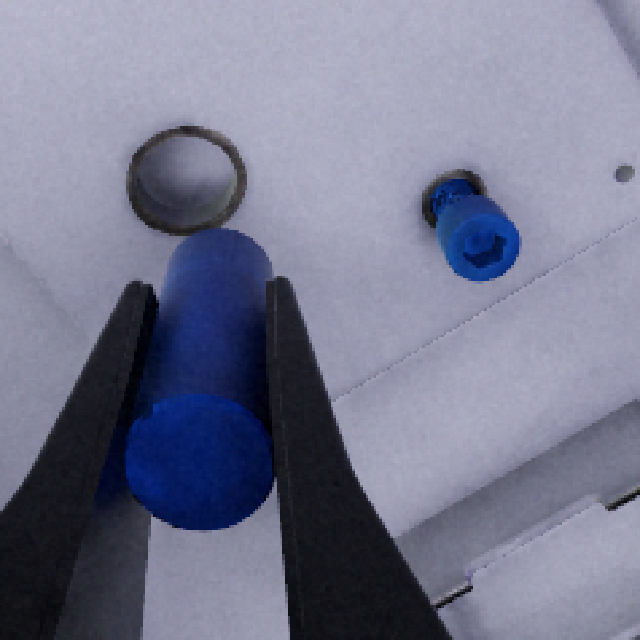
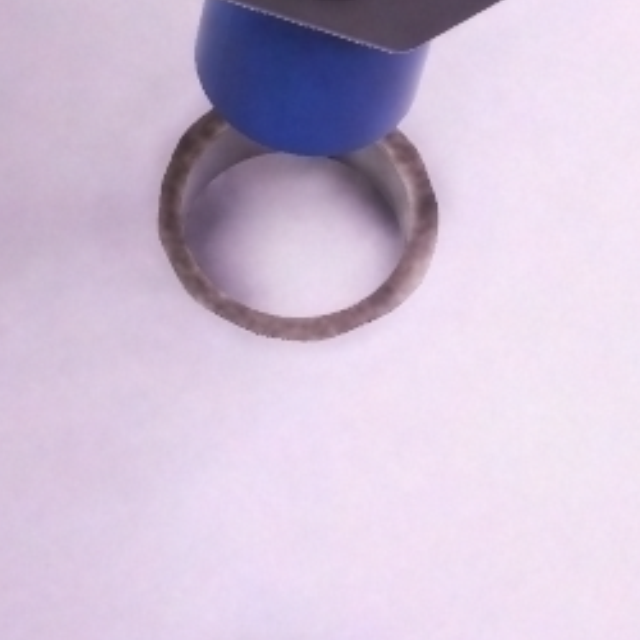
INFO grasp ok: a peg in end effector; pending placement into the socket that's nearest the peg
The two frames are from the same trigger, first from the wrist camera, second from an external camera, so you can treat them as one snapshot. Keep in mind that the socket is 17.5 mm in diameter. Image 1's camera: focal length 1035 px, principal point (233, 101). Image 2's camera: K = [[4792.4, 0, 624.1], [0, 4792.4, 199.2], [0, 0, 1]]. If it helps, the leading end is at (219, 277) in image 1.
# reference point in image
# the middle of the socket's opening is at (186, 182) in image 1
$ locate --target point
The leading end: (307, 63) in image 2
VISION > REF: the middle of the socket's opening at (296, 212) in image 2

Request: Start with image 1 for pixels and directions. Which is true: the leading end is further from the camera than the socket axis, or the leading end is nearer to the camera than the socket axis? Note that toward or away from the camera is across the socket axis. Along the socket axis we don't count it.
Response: Further
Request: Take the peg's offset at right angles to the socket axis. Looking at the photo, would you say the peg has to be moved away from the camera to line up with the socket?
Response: No
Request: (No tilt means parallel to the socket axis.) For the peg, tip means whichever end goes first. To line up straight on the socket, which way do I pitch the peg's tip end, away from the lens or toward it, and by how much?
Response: Toward the lens, 6°
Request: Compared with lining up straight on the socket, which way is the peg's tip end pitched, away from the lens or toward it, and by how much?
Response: Away from the lens, 6°
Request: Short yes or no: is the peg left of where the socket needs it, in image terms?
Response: No
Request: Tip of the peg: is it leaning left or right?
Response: Right.
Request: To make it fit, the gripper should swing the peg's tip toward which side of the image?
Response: Left
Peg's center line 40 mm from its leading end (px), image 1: (203, 421)
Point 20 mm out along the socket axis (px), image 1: (190, 233)
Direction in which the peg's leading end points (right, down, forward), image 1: [0.03, -0.23, 0.97]
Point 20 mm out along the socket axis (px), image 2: (307, 97)
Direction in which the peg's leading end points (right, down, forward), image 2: [-0.19, 0.52, 0.83]
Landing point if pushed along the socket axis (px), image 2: (288, 257)
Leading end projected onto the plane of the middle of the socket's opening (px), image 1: (208, 186)
